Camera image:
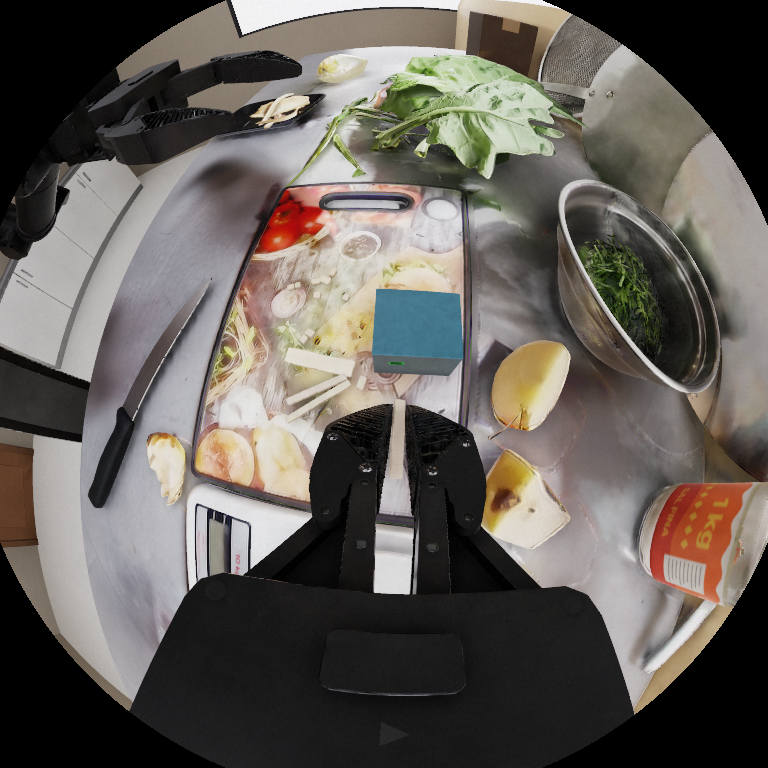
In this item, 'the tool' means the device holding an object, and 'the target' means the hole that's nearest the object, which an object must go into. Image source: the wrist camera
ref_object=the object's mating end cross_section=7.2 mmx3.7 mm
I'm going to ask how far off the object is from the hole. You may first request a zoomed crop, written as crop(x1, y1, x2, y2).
crop(340, 350, 450, 460)
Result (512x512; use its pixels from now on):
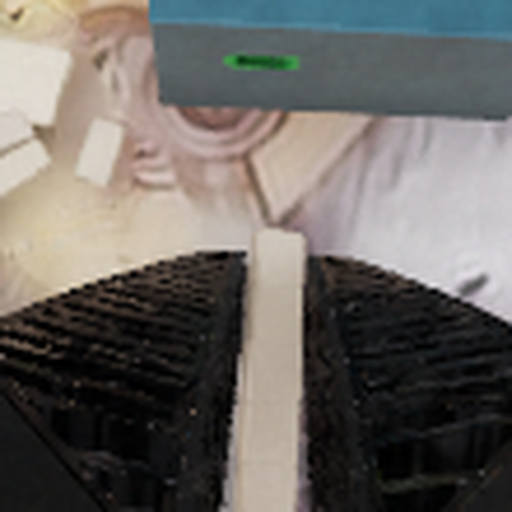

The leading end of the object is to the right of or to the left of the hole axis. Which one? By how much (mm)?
Right, 3 mm

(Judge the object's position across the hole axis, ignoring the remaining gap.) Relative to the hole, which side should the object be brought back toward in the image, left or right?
Left

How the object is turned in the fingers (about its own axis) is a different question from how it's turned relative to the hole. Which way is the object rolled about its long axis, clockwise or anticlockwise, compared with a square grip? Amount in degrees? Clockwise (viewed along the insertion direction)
Can't tell exactly from this view: somewhere between 50 deg clockwise and 11 deg clockwise. A closer look or another angle would help.

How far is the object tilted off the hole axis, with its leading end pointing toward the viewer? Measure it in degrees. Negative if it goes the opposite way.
-1

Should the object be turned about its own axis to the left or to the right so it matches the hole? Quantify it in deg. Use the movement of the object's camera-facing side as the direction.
Hard to tell from this view: probably between 51 deg left and 13 deg left. A closer look or another angle would help.

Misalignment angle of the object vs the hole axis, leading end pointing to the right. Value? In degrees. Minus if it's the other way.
0

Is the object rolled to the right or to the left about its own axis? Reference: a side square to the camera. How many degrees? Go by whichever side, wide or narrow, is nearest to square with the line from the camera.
Hard to tell from this view: probably between 16 deg right and 54 deg right. A closer look or another angle would help.

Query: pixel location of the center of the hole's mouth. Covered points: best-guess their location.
[262, 62]

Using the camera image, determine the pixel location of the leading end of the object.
[277, 231]

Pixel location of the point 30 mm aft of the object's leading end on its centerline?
[266, 470]

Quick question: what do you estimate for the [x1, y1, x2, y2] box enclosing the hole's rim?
[231, 55, 293, 68]

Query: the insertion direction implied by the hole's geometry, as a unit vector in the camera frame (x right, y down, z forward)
[0.05, -0.97, 0.24]

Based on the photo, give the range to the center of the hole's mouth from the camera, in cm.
17.5 cm

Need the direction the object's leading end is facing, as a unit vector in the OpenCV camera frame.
[0.06, -0.97, 0.25]

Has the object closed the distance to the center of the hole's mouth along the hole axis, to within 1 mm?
No

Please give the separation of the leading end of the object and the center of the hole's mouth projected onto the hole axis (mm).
23 mm

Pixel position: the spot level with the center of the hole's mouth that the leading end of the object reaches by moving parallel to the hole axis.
[283, 62]

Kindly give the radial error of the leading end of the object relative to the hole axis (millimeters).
3 mm
